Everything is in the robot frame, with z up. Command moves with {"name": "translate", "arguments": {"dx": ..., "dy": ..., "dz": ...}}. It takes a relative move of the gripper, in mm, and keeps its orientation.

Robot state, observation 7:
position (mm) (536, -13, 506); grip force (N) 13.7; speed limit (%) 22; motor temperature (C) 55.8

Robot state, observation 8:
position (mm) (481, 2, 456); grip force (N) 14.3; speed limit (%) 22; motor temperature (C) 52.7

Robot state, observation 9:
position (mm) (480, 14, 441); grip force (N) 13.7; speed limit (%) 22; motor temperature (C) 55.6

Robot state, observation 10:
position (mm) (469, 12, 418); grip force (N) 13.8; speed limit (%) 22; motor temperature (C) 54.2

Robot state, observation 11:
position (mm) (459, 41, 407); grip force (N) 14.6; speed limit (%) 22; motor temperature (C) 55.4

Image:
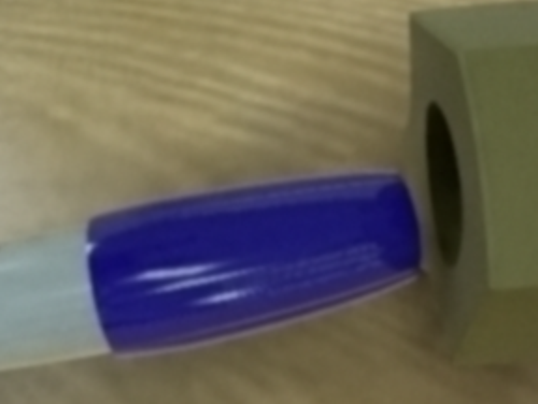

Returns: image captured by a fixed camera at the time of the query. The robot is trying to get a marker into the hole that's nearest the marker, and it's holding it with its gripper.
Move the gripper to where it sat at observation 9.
{"name": "translate", "arguments": {"dx": 21, "dy": -27, "dz": 34}}
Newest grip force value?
14.6 N
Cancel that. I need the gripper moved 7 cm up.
{"name": "translate", "arguments": {"dx": 0, "dy": 0, "dz": 70}}
